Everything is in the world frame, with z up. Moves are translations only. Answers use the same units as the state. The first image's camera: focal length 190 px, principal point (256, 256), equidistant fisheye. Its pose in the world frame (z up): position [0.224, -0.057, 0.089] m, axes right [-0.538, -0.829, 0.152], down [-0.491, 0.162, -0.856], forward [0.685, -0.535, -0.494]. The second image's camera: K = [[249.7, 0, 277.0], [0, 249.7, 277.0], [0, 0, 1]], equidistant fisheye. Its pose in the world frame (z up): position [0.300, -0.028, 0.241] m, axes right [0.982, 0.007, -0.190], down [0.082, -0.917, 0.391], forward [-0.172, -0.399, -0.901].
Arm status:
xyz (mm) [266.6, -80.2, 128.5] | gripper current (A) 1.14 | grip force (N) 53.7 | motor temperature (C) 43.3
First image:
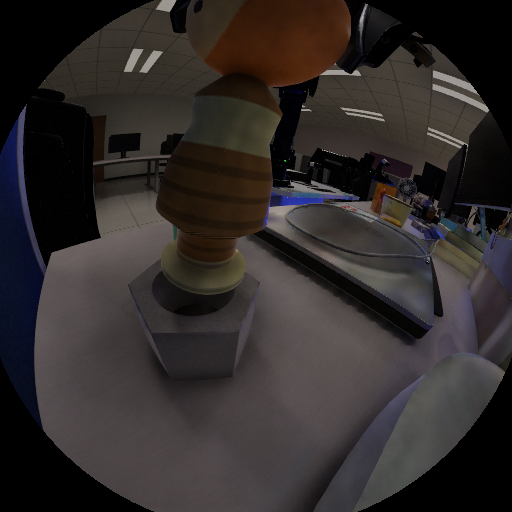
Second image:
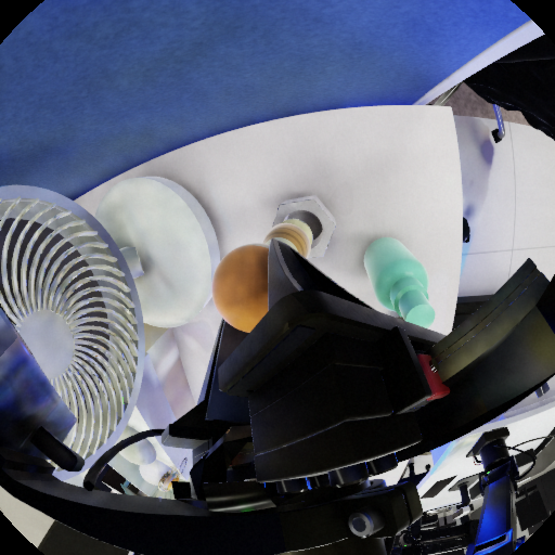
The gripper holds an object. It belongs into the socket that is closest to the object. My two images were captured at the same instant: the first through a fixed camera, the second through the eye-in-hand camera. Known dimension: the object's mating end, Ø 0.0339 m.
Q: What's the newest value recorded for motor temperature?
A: 43.3 C
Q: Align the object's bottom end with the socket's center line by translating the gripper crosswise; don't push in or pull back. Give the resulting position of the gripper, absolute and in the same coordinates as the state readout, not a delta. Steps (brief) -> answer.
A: Now at [266.6, -80.2, 128.5]
Move by [4.9, 2.6, 0.0]
x: 266.6 + 4.9 = 271.5
y: -80.2 + 2.6 = -77.6
z: 128.5 + 0.0 = 128.5
=> [271.5, -77.6, 128.5]
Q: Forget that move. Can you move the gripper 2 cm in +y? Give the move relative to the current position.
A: [0.0, 20.0, 0.0]
